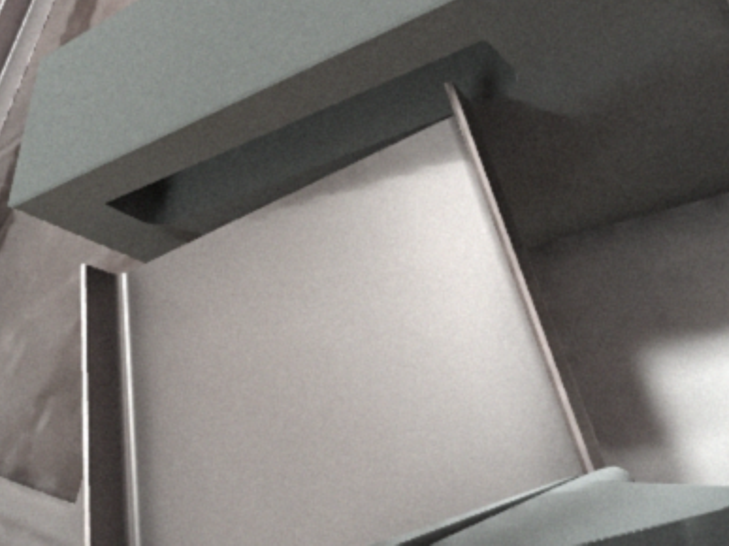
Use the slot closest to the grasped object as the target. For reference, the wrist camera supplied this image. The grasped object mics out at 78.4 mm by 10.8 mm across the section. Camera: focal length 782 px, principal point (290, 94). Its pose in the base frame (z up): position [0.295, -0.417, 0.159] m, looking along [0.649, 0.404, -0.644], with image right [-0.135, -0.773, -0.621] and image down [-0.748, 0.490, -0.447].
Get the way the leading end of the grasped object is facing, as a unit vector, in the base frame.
[1.00, -0.03, 0.09]
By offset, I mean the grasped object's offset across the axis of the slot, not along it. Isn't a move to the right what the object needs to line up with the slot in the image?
Yes
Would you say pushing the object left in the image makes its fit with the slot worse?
Yes
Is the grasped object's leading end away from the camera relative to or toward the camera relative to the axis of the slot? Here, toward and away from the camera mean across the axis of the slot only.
Away
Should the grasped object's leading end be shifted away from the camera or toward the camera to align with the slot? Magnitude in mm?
4.4 mm toward
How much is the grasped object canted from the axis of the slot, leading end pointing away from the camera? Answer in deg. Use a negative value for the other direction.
1
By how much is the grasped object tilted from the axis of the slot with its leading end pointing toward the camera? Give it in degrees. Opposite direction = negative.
-1
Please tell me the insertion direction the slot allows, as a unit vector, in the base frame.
[0.99, -0.17, 0.00]
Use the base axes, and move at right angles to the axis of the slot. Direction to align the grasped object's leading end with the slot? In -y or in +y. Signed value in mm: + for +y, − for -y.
-6.5
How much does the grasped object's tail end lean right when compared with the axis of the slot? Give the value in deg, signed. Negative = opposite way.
9
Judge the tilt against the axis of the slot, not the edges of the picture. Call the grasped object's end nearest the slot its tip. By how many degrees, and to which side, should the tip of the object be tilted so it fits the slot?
9° to the right
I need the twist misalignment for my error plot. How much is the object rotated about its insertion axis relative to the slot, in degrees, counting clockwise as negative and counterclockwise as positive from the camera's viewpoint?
-4°
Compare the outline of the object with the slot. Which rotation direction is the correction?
Counterclockwise
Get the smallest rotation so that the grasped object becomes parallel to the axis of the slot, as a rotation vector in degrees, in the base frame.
[1, 5, -8]
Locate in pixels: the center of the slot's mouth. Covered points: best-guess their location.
(290, 151)
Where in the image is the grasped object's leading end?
(262, 193)
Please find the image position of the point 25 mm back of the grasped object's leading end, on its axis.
(286, 331)
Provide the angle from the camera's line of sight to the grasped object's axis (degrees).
61
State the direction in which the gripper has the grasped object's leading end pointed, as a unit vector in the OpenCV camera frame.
[-0.17, -0.80, 0.58]
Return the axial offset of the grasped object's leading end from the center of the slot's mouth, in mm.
5.9
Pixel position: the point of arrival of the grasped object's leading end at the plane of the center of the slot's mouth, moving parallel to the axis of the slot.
(263, 163)
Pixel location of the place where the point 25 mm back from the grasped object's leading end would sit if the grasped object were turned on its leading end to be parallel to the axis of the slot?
(260, 335)
